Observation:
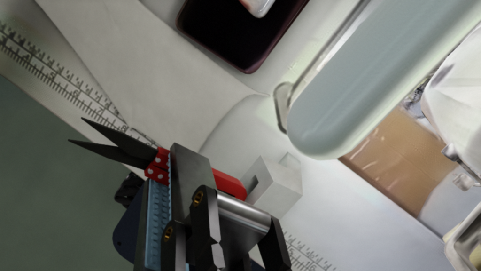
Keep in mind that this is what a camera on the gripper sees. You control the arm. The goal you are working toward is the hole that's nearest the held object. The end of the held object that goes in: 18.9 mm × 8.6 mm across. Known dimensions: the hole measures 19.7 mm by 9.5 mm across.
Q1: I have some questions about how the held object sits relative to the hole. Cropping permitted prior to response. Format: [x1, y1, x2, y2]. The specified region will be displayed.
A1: [190, 150, 290, 250]
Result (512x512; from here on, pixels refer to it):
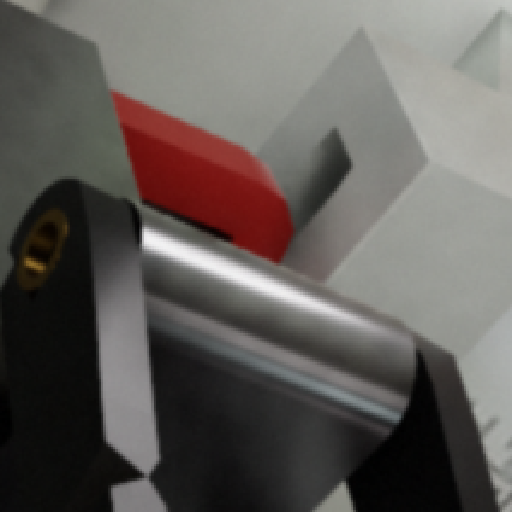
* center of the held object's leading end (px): [269, 245]
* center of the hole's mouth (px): [298, 199]
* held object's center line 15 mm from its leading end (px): [177, 208]
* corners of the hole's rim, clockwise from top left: [334, 123], [354, 169], [262, 277], [246, 228]
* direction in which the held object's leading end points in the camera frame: [0.77, 0.40, 0.50]
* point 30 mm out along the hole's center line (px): [110, 114]
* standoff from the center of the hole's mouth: 1.3 mm
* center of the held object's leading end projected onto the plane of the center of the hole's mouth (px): [276, 249]
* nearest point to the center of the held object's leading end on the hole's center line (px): [290, 196]
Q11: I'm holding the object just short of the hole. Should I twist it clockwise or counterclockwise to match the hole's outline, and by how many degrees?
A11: Clockwise, 4 degrees.
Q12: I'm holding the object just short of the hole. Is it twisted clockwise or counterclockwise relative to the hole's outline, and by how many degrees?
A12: Counterclockwise, 4 degrees.
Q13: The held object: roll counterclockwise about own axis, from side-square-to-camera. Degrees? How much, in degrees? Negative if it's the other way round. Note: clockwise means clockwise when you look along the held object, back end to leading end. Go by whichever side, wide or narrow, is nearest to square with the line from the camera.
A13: -27
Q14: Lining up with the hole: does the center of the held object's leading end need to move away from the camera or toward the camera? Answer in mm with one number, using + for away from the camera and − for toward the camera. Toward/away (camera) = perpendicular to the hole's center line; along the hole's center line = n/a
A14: -0.2
